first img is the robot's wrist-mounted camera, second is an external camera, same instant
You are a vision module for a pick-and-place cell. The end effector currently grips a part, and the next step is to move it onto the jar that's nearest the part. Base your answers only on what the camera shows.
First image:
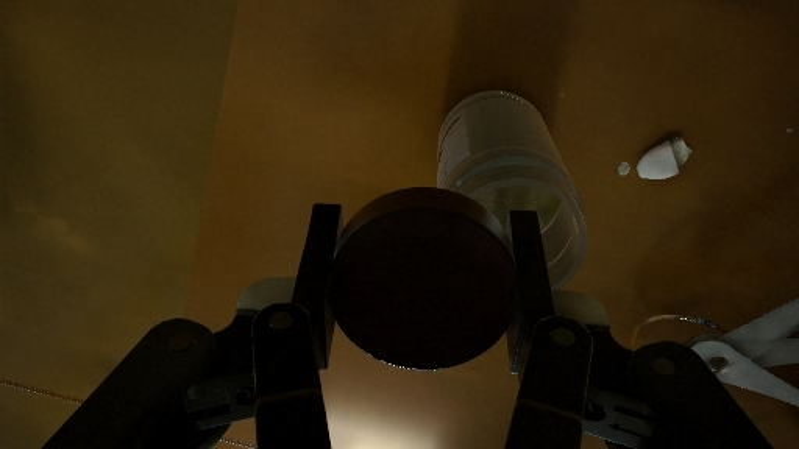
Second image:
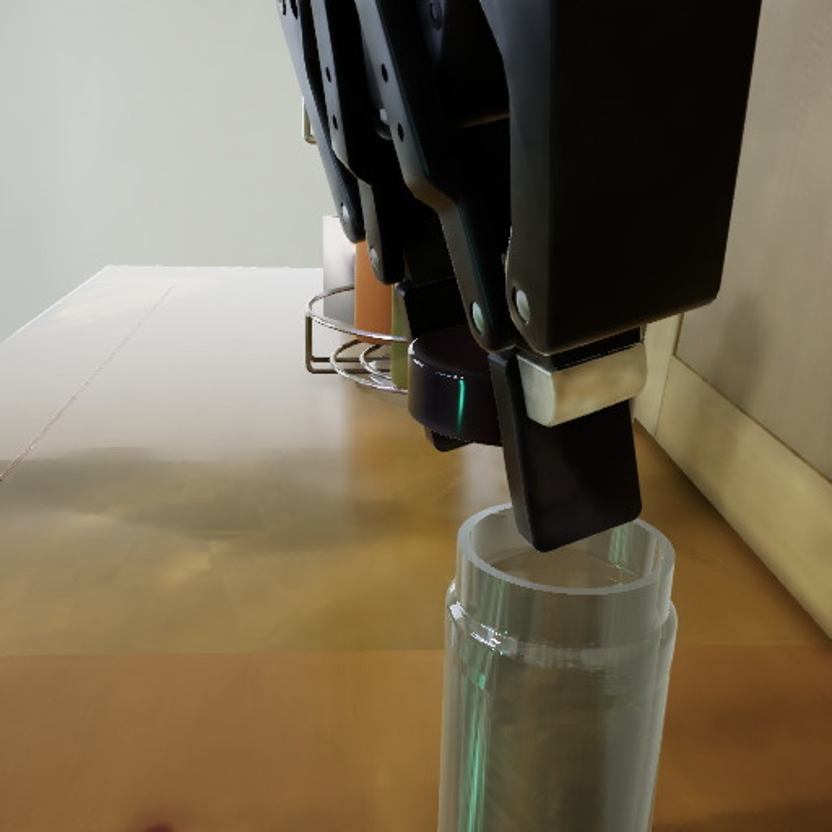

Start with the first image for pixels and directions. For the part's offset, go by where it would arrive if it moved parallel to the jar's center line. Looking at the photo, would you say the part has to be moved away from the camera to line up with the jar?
Yes
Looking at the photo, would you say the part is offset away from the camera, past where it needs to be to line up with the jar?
No
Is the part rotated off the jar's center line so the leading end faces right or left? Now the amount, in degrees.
Left, 1 deg
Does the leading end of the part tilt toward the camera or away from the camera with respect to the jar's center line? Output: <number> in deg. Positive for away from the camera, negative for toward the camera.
-1
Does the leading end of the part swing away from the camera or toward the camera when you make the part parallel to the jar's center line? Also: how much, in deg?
Away, 1 deg
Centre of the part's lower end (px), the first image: (423, 268)
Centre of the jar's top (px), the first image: (514, 244)
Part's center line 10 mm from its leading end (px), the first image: (423, 290)
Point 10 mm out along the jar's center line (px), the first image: (518, 262)
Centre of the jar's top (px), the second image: (564, 542)
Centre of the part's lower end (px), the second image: (519, 408)
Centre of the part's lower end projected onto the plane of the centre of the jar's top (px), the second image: (514, 491)
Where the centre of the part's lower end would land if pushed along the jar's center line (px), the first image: (425, 236)
